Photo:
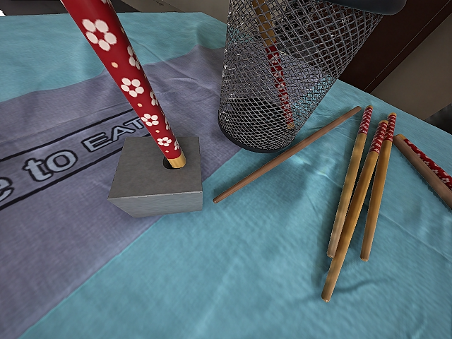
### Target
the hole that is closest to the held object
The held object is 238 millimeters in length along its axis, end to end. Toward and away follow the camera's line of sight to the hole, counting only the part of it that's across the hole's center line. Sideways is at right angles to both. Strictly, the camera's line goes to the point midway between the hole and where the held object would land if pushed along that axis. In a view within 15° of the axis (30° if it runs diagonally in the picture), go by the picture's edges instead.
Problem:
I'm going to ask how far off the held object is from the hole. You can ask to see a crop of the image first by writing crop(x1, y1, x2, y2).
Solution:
crop(130, 110, 230, 210)
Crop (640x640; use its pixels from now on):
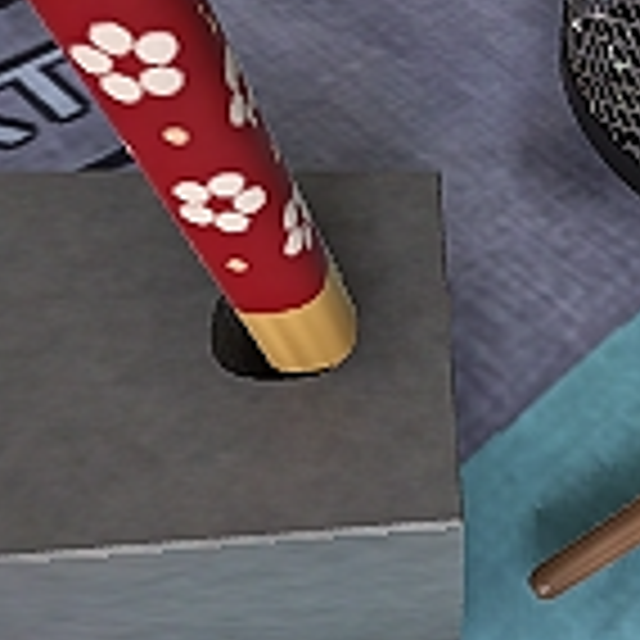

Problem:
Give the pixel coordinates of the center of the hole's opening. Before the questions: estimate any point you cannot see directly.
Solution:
(282, 323)

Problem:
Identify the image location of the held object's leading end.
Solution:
(315, 340)

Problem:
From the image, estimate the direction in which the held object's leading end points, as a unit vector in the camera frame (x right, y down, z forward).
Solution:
[0.04, 0.52, 0.85]

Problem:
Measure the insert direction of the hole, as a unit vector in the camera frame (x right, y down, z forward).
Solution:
[-0.15, 0.54, 0.83]

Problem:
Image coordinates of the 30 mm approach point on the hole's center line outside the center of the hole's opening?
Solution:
(204, 22)

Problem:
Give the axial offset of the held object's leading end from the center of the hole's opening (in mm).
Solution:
1.4 mm

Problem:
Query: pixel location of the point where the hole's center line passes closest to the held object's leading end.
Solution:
(280, 313)

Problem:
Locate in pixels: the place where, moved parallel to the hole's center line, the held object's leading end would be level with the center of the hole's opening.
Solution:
(317, 349)

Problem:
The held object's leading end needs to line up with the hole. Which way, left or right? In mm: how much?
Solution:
left, 2.3 mm

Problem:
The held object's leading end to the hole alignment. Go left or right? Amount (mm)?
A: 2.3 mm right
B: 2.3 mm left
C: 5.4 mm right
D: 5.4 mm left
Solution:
B

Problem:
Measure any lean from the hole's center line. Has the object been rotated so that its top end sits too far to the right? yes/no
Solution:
no

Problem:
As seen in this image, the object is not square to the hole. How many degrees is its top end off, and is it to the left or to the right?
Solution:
11 degrees, to the left

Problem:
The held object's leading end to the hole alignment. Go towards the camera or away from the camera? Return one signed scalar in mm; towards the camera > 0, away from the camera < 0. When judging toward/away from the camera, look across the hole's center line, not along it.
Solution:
-3.5
